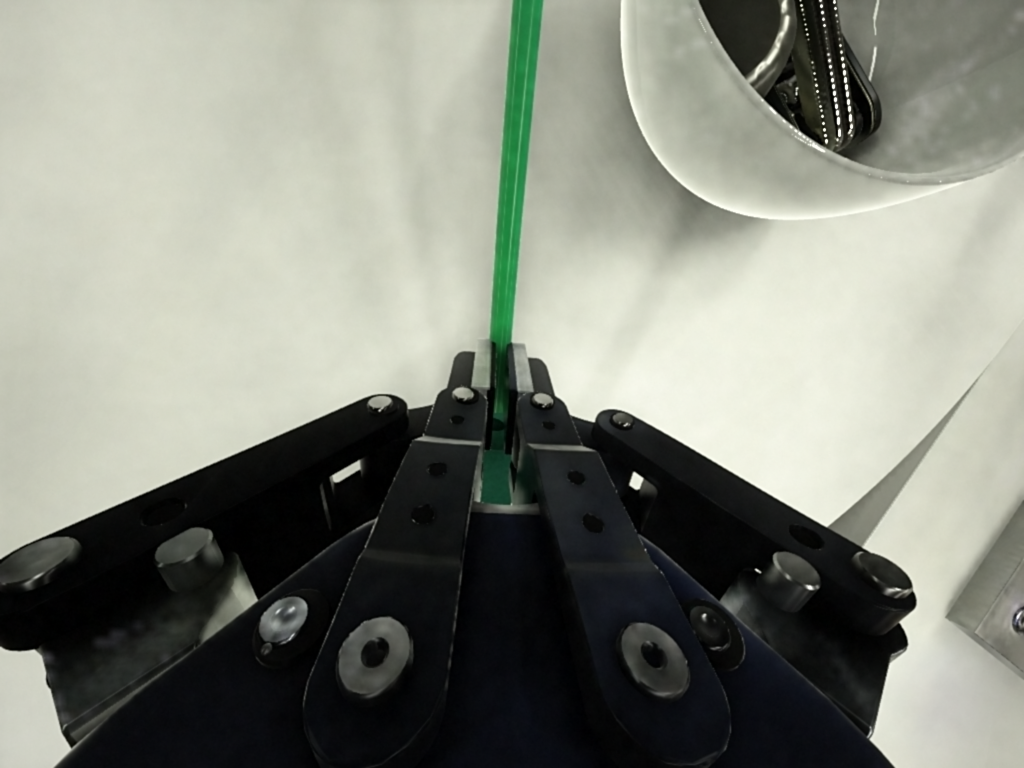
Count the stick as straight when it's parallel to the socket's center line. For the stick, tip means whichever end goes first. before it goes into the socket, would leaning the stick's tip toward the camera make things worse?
yes

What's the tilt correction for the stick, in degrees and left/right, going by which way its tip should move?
8° left

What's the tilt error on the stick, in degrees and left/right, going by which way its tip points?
8° right
